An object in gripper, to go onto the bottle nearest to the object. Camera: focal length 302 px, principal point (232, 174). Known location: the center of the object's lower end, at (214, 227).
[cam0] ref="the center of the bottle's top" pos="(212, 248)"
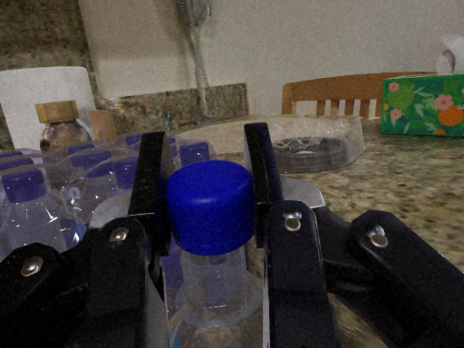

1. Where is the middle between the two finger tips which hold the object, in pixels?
(207, 150)
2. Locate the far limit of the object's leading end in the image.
(211, 204)
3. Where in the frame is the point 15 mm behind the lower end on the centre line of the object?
(209, 190)
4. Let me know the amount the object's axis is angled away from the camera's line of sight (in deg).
53
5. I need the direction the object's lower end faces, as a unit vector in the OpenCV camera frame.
[0.09, 0.88, 0.46]
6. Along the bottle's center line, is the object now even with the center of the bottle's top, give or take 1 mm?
no
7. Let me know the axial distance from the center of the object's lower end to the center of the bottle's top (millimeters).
8.2
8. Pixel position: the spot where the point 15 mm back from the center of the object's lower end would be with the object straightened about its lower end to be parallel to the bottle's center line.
(209, 186)
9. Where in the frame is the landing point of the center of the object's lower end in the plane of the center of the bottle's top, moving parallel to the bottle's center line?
(217, 247)
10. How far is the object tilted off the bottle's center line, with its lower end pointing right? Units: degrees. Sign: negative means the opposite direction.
+1
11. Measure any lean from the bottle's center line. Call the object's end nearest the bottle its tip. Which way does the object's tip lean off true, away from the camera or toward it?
Away
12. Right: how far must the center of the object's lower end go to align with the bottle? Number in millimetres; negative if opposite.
-1.7
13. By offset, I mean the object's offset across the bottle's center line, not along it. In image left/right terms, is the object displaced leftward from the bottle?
No
